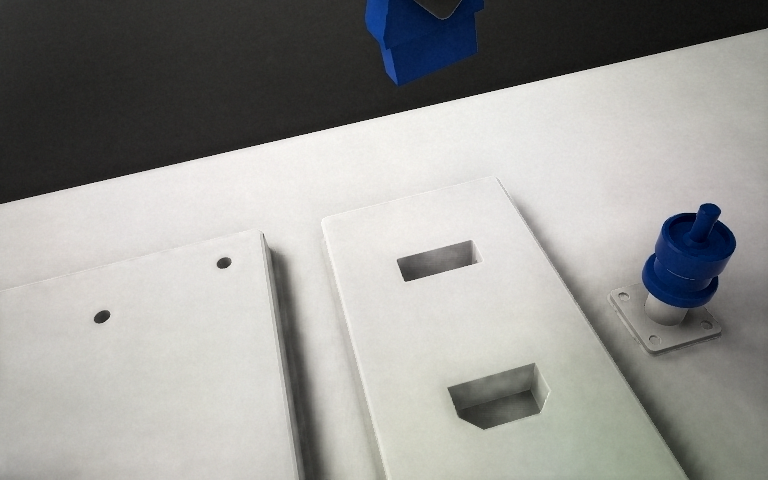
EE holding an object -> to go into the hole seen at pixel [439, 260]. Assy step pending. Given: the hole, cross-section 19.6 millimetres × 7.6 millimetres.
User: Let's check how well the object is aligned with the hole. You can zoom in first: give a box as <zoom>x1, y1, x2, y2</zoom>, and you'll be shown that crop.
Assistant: <zoom>280, 0, 660, 380</zoom>
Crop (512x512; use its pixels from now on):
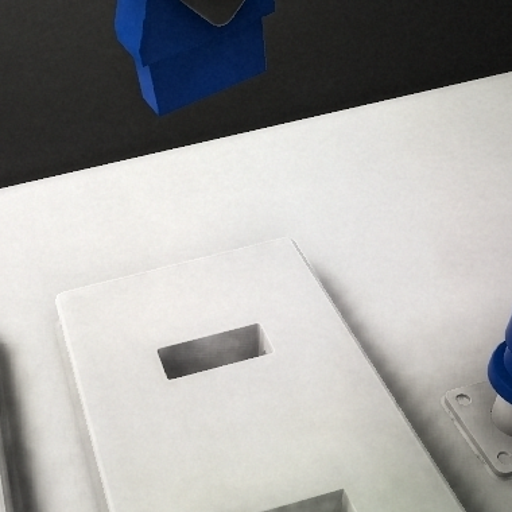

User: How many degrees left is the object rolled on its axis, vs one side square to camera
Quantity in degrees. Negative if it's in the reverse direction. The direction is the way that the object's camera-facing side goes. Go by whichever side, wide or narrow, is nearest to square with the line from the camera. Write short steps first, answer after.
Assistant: Across its bottom, its midline runs from [151, 106] to [256, 61]
Square to the camera, that would run from [146, 95] to [263, 72]
So it's rolled about 21° right
Answer: -21

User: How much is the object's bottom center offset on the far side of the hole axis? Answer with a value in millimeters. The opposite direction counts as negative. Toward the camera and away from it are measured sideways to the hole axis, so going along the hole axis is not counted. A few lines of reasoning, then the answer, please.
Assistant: Bottom at [204, 84], hole at [215, 350]
Gap along the axis ≈ 42.4 mm
Pushed straight in, it lands at [211, 284]
Its miss has a component of 65.7 px away from the camera
Scale that way ≈ 3.9 px/mm
Offset = 65.7 / 3.9 = 16.8 mm
Answer: 16.8

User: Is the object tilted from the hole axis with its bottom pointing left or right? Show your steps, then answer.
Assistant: Bottom at [204, 84]
10 mm back along its center line: [194, 23]
If it were straight, that would be at [202, 19]
The difference has a component of 7.3 px left
At about 7.05 px/mm, that's 7.3 / 7.05 = 1.0 mm
Its top leans asin(1.0 / 10) = 6° that way, so its bottom points right
Answer: Right

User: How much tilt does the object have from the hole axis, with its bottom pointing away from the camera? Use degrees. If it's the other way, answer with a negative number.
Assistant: 4

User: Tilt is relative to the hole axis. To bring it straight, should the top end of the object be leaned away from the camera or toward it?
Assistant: Lean it 4 degrees away from the camera.

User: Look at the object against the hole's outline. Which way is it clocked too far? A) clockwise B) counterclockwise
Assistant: B

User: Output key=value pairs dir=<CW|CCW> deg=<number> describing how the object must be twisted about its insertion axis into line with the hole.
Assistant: dir=CW deg=8

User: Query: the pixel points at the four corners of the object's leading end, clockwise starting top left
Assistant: [142, 97], [246, 52], [267, 70], [159, 117]

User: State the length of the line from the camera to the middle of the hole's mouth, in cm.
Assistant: 13.4 cm

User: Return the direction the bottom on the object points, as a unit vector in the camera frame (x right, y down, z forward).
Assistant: [0.20, 0.63, 0.75]
